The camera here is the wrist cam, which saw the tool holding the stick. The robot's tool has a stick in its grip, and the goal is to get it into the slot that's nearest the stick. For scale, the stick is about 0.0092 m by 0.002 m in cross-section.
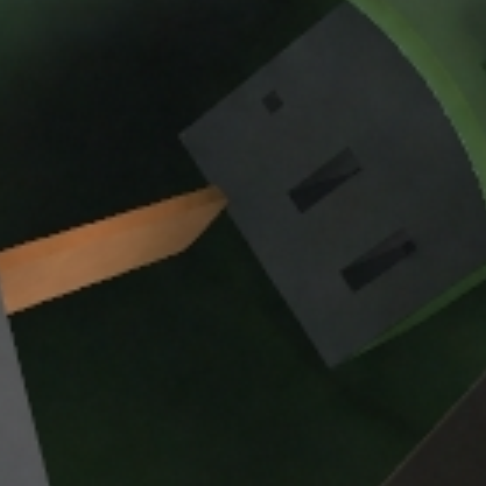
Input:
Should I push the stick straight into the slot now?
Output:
Not yet. Twist the stick 10 degrees clockwise, as seen from its tail end. Move the stick 4 mm toward the camera. Then slide it straight in.
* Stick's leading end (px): [204, 216]
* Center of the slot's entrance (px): [324, 180]
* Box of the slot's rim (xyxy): [286, 146, 363, 214]
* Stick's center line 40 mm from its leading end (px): [3, 283]
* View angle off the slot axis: 26 degrees
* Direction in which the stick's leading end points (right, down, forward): [0.53, -0.17, 0.83]
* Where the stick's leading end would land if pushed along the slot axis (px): [298, 187]
